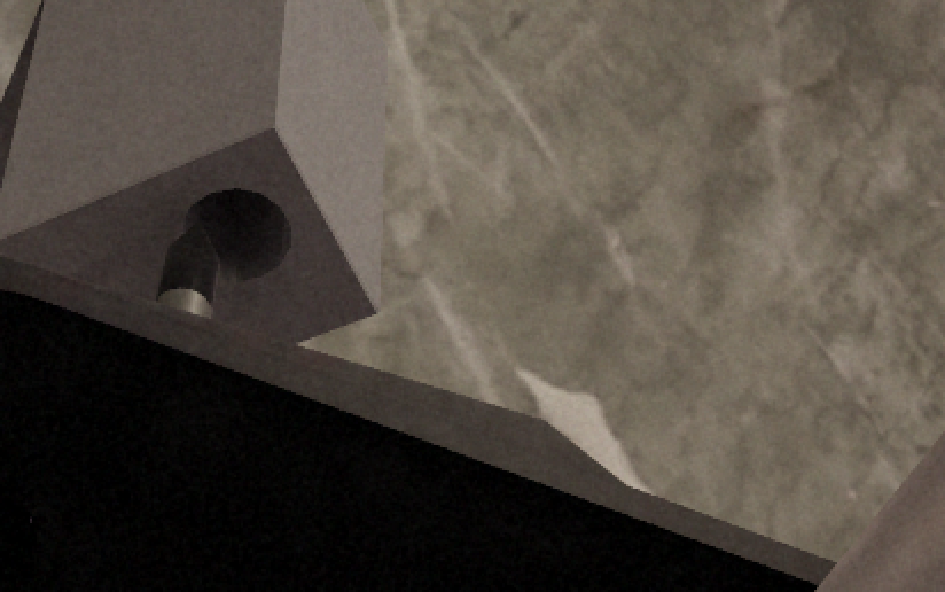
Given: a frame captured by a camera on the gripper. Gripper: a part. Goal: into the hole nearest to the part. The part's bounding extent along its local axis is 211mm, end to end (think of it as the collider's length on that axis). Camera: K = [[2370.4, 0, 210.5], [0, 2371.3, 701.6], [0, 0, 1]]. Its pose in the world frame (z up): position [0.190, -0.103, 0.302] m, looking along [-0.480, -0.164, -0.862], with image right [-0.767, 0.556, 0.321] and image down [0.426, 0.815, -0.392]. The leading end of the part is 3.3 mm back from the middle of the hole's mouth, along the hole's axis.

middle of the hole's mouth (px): (235, 235)
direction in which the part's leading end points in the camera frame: [0.10, -0.75, 0.65]
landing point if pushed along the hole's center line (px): (199, 208)
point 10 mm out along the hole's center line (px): (230, 290)
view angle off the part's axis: 38 deg
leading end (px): (197, 225)
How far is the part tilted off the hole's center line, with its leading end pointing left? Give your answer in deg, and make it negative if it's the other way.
-1
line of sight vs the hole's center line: 34 deg
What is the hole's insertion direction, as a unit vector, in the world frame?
[-0.69, -0.66, -0.31]
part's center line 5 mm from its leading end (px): (192, 255)
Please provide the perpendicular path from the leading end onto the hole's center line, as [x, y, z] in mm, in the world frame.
[-3.0, 3.9, -1.6]
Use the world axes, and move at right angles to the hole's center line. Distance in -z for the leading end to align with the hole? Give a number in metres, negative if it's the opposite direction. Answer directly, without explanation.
+0.002
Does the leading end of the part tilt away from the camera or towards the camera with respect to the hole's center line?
towards
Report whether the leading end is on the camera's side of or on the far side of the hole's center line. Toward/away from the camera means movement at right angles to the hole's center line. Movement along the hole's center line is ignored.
camera's side
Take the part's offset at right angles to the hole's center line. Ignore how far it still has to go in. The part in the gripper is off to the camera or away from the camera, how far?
To the camera, 3 mm.
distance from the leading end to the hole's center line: 0.005 m
